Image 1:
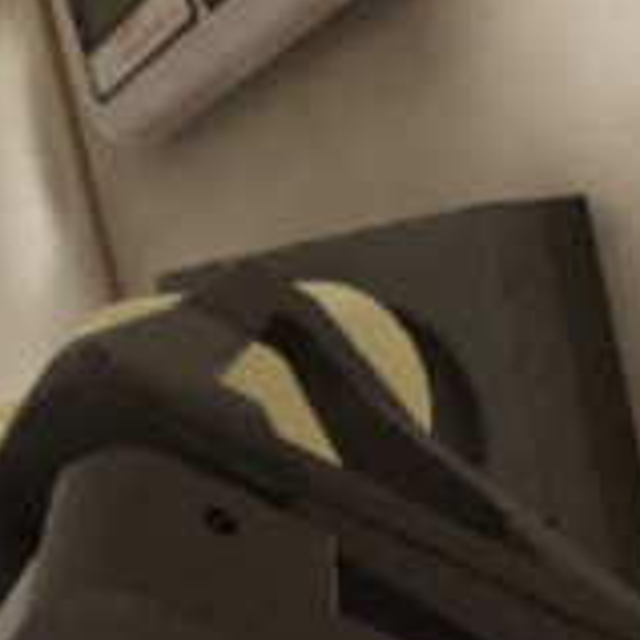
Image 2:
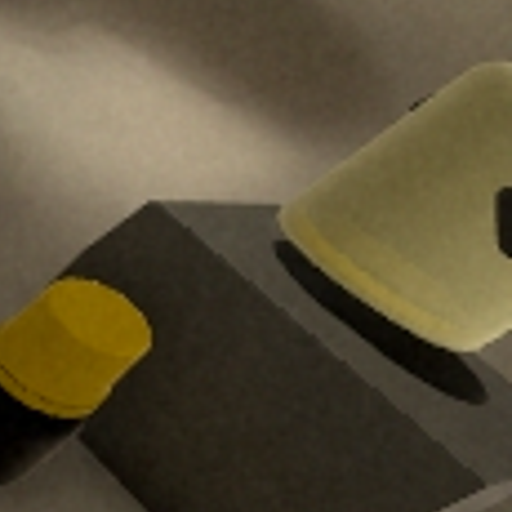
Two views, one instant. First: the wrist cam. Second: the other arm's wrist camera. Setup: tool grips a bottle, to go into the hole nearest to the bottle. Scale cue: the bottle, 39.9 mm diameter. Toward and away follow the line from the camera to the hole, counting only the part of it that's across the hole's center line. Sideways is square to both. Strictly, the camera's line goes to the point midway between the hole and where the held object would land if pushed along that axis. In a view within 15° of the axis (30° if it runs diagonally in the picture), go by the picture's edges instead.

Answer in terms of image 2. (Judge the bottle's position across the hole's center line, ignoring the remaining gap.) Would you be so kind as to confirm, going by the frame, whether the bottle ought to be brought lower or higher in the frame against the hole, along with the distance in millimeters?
Lower, 7 mm
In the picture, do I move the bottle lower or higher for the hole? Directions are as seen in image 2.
Move it lower in the picture.
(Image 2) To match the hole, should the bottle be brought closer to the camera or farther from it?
Farther
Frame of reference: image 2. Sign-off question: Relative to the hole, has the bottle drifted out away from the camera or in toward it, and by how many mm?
In toward the camera, 2 mm
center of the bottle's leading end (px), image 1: (331, 402)
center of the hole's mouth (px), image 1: (367, 433)
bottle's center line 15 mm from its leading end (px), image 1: (279, 414)
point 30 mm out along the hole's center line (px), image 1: (260, 469)
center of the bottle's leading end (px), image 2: (366, 280)
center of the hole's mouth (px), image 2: (376, 317)
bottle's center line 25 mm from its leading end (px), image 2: (479, 205)
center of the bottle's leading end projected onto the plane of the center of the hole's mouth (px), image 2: (344, 294)
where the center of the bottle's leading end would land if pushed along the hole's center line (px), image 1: (348, 397)
